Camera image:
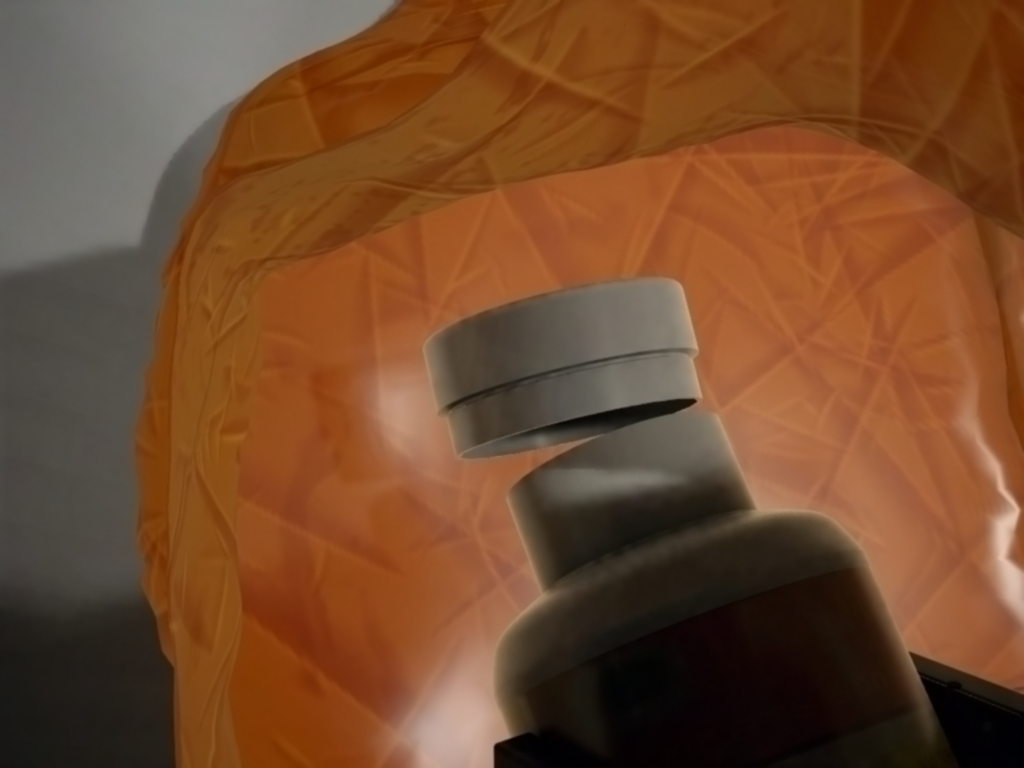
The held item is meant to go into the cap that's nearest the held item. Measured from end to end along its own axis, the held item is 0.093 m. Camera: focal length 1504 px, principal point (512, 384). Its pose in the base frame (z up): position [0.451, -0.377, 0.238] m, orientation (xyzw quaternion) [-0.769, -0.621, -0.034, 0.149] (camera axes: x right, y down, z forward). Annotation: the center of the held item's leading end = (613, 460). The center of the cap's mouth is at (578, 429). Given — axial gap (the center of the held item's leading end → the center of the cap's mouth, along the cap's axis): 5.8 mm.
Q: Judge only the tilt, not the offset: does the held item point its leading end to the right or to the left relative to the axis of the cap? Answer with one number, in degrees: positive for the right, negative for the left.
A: -7.8
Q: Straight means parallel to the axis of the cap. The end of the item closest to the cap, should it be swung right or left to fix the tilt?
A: It should be swung right.
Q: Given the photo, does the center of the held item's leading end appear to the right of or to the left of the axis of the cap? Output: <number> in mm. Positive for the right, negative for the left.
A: 3.8
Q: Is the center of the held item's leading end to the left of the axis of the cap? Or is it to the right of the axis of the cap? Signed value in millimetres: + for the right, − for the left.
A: 3.8
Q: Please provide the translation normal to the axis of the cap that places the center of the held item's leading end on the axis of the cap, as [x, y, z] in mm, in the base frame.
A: [0.0, -2.6, -4.1]
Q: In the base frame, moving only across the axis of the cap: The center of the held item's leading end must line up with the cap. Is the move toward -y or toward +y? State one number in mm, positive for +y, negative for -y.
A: -2.6
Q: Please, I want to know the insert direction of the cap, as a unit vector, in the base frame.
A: [-1.00, 0.00, 0.00]
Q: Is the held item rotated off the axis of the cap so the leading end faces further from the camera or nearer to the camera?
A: Further
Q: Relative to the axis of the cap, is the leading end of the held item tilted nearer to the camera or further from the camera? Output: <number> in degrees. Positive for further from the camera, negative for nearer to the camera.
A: 9.6
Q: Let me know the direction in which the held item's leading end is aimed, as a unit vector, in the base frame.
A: [-0.98, -0.08, -0.20]
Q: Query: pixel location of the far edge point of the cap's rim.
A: (582, 439)
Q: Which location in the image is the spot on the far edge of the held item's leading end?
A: (620, 484)
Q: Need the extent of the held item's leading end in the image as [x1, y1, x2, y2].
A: [506, 410, 719, 507]
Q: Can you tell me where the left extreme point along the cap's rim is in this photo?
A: (461, 457)
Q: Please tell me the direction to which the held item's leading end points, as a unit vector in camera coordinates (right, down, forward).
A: [-0.34, -0.89, 0.30]
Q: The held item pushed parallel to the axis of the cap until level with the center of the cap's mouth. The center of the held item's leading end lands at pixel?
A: (603, 421)
